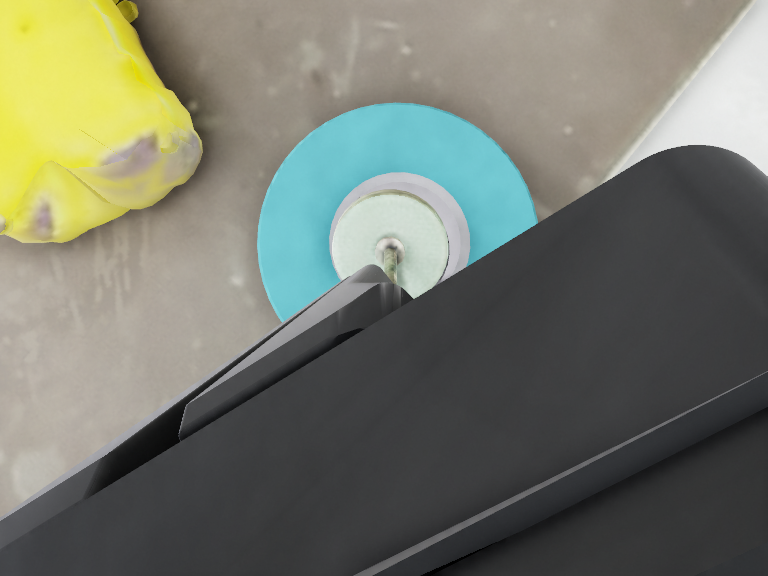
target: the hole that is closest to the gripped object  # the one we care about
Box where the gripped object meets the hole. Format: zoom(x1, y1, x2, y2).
zoom(270, 120, 520, 370)
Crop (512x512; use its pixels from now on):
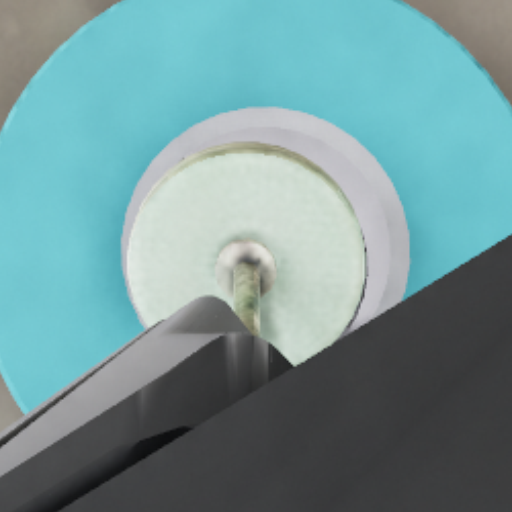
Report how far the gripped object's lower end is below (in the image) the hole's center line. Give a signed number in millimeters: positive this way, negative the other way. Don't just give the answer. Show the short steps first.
Lower end at (247, 254), hole at (266, 250)
Gap along the axis ≈ 4.5 mm
Pushed straight in, it lands at (244, 258)
Its miss has a component of 7.7 px toward the bottom of the picture
Scale that way ≈ 9.86 px/mm
Offset = 7.7 / 9.86 = 0.8 mm
Answer: 0.8
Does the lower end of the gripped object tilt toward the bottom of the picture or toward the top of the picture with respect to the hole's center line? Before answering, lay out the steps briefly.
Lower end at (247, 254)
10 mm back along its center line: (244, 284)
If it were straight, that would be at (254, 244)
The difference has a component of 39.5 px toward the bottom of the picture
At about 10.74 px/mm, that's 39.5 / 10.74 = 3.7 mm
Its tail end leans asin(3.7 / 10) = 22° that way, so its lower end points toward the top of the picture
Answer: Up
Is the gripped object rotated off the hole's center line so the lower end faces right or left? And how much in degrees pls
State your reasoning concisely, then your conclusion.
Lower end at (247, 254)
10 mm back along its center line: (244, 284)
If it were straight, that would be at (254, 244)
The difference has a component of 9.4 px left
At about 10.75 px/mm, that's 9.4 / 10.75 = 0.9 mm
Its tail end leans asin(0.9 / 10) = 5° that way, so its lower end points right
Answer: 5 degrees right
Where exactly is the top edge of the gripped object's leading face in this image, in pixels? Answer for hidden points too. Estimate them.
(245, 139)
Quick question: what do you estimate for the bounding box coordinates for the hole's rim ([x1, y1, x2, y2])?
[141, 127, 390, 375]
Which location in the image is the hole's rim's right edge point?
(390, 251)
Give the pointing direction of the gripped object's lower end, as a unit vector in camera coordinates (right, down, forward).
[0.04, -0.33, 0.94]
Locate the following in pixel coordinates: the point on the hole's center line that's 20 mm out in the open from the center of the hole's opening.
(283, 229)
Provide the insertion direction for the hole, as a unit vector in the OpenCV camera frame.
[-0.06, 0.04, 1.00]
